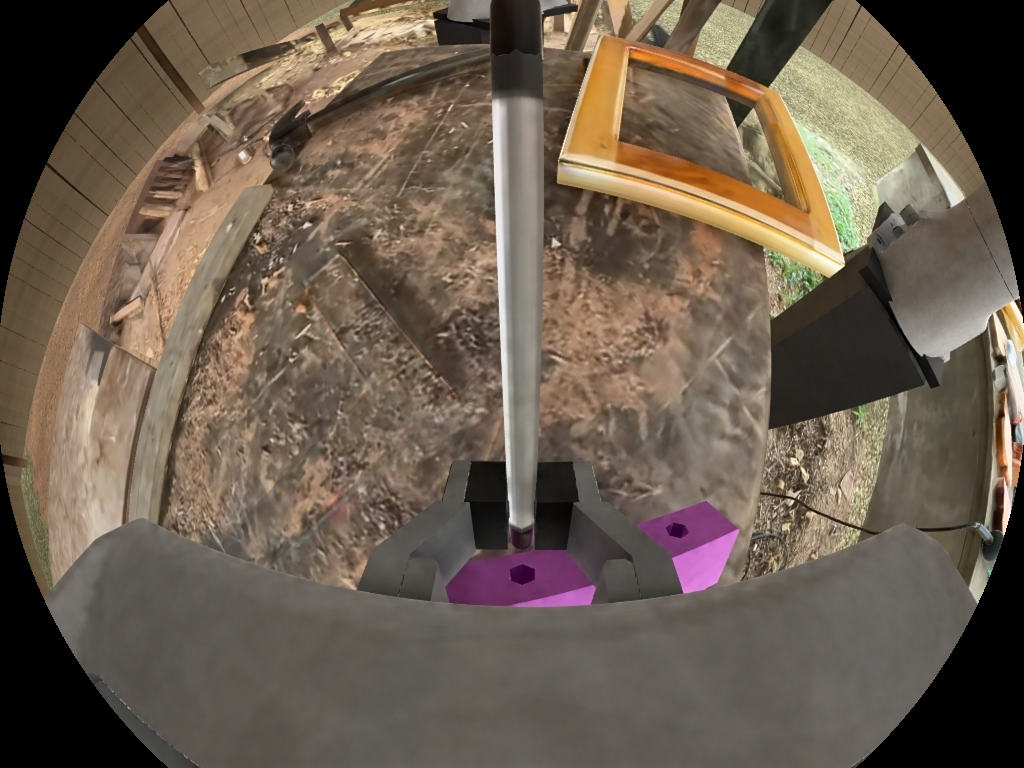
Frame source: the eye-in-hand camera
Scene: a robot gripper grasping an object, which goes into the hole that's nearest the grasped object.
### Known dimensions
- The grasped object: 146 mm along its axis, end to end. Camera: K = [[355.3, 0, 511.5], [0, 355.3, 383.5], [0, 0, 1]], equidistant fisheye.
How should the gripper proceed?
Tilt the object's rear end 17.5° away from the viewer, pivoting on its leading end. Then guide it straight in.
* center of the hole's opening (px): [522, 574]
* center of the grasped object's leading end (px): [521, 542]
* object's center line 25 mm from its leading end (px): [521, 498]
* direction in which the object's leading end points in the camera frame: [0.02, 0.81, 0.58]
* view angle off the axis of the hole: 41.1°
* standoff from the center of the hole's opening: 16.1 mm
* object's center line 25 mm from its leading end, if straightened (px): [519, 479]
